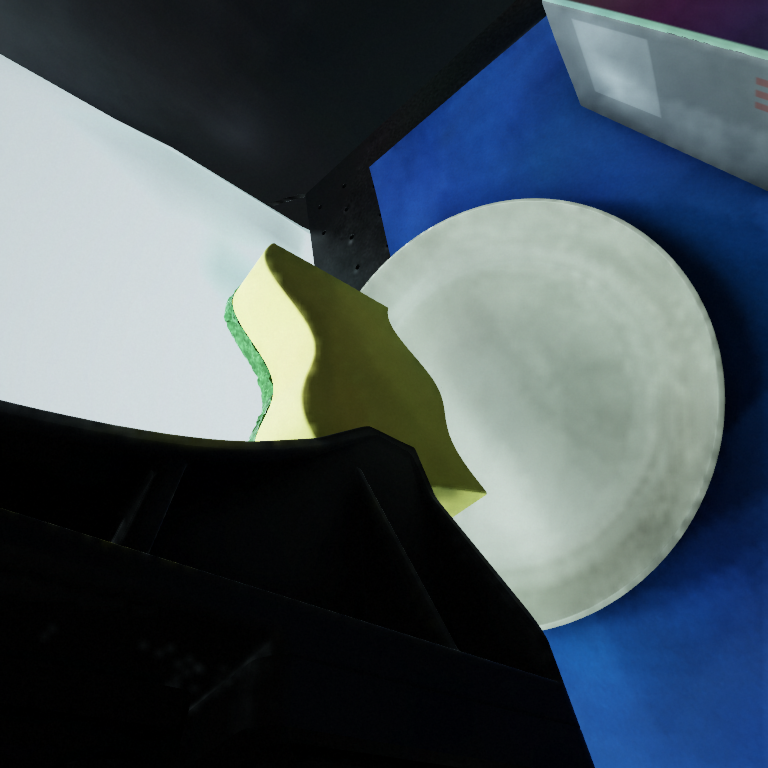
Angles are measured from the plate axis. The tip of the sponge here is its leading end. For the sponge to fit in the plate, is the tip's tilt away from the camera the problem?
No

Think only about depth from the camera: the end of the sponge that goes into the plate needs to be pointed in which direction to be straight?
Away from the camera

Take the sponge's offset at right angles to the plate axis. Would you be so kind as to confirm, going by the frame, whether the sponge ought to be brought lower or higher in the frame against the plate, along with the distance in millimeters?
Higher, 11.3 mm

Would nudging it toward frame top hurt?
No
